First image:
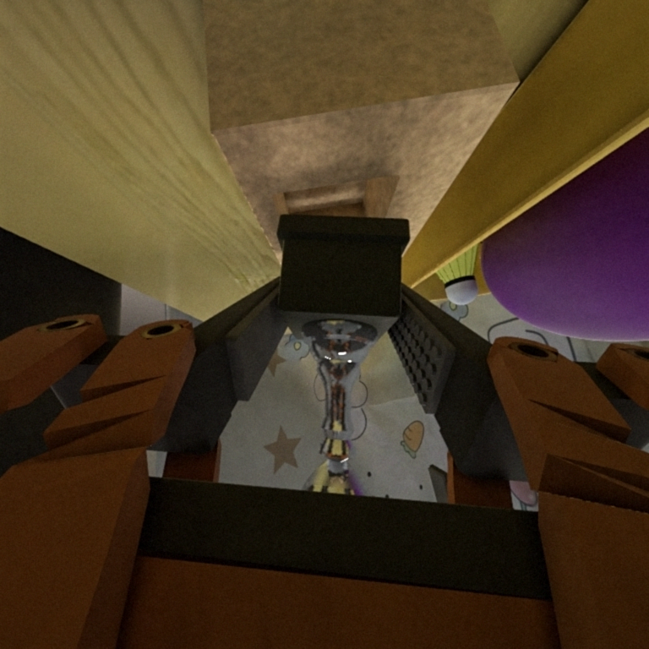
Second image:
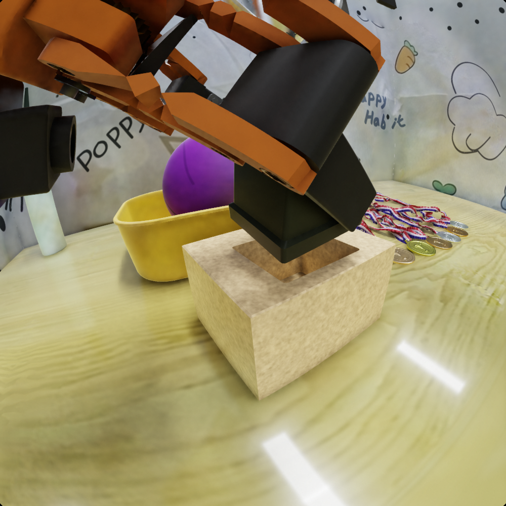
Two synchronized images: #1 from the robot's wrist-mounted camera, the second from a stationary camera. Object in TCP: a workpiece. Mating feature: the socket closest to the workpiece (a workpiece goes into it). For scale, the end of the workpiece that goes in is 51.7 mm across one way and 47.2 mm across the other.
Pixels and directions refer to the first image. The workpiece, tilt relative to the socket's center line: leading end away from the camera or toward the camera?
away

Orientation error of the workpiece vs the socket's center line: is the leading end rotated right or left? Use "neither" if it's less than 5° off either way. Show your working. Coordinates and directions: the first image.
Leading end at [340, 260]
50 mm back along its center line: [334, 366]
If it were straight, that would be at [358, 366]
The difference has a component of 22.7 px left
At about 2.41 px/mm, that's 22.7 / 2.41 = 9.4 mm
Its rear end leans asin(9.4 / 50) = 11° that way, so its leading end points right
So: right
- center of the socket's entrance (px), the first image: [334, 229]
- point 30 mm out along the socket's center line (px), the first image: [344, 287]
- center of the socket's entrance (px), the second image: [295, 248]
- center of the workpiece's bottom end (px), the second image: [295, 219]
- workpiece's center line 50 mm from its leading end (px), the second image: [295, 119]
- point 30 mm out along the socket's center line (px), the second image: [295, 192]
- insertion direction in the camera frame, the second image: [0.07, 0.90, 0.42]
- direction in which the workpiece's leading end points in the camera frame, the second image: [0.07, 0.77, 0.63]
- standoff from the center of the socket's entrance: 16.2 mm
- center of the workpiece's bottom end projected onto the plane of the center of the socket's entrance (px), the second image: [295, 248]
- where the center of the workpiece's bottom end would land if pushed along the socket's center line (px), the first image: [334, 229]
